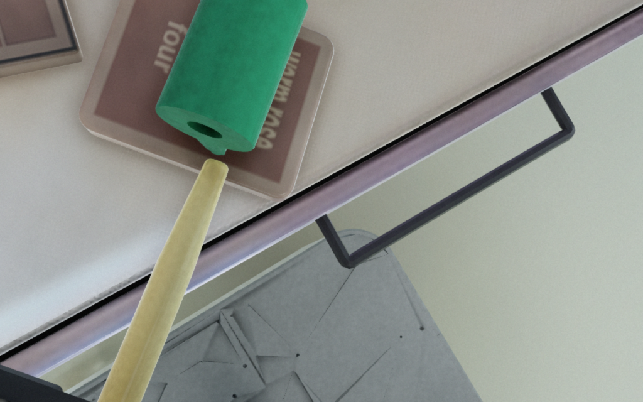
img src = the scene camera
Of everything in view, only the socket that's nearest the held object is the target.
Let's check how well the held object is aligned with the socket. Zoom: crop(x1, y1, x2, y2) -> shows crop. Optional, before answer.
crop(130, 80, 330, 280)
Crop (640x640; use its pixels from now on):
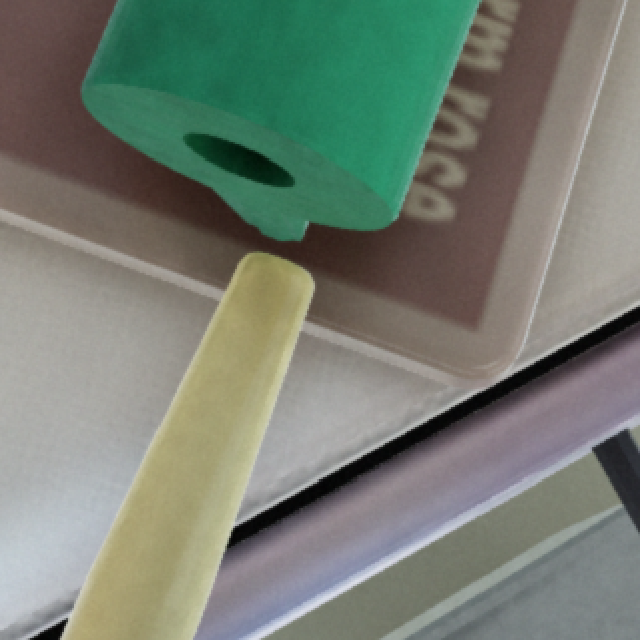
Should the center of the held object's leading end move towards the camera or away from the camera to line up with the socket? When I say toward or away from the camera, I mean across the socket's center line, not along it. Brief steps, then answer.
Leading end at [282, 262], socket at [239, 160]
Gap along the axis ≈ 5.3 mm
Pushed straight in, it lands at [303, 209]
Its miss has a component of 20.6 px away from the camera
Scale that way ≈ 2.56 px/mm
Offset = 20.6 / 2.56 = 8.0 mm
So: towards
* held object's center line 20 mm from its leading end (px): [200, 469]
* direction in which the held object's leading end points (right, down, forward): [0.33, -0.92, 0.19]
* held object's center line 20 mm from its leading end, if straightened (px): [200, 469]
